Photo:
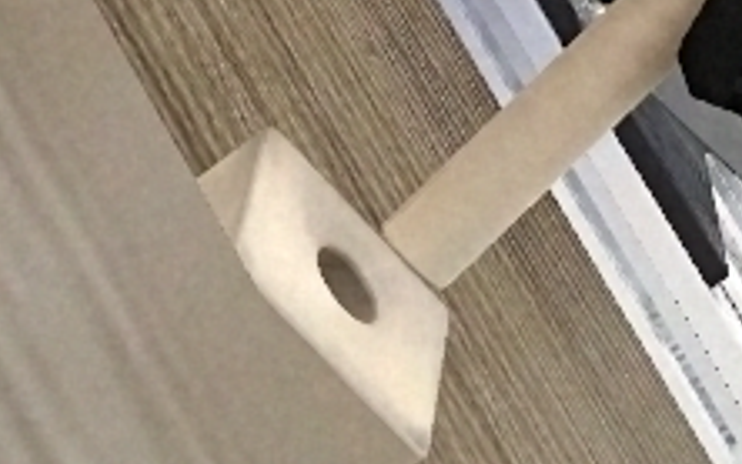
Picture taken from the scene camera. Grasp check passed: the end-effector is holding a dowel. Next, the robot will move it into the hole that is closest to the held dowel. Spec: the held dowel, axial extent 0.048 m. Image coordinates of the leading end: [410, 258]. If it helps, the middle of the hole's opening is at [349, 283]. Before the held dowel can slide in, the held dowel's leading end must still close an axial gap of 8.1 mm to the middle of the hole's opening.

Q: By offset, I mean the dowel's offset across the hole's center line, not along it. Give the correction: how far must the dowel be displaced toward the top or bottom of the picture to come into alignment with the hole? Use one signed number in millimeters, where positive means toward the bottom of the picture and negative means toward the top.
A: -1.7 mm

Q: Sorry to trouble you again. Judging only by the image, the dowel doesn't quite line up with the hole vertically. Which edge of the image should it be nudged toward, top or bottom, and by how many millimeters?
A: Top, 1.7 mm

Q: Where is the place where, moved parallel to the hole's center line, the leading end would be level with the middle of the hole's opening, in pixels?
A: [353, 300]

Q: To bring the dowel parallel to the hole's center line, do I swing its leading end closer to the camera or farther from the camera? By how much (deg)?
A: 12.1° farther

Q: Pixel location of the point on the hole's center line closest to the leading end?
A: [406, 242]

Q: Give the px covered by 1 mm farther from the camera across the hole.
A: 3.9

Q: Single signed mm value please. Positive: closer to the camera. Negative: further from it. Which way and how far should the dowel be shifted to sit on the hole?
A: -1.6

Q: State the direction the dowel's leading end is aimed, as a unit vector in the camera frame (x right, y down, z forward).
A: [-0.71, 0.69, 0.14]

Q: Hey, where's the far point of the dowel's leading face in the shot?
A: [418, 254]

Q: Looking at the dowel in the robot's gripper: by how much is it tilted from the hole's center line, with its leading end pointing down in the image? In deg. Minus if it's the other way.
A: 7.8

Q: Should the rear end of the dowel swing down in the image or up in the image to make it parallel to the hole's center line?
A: Down

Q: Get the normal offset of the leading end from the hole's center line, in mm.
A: 2.3
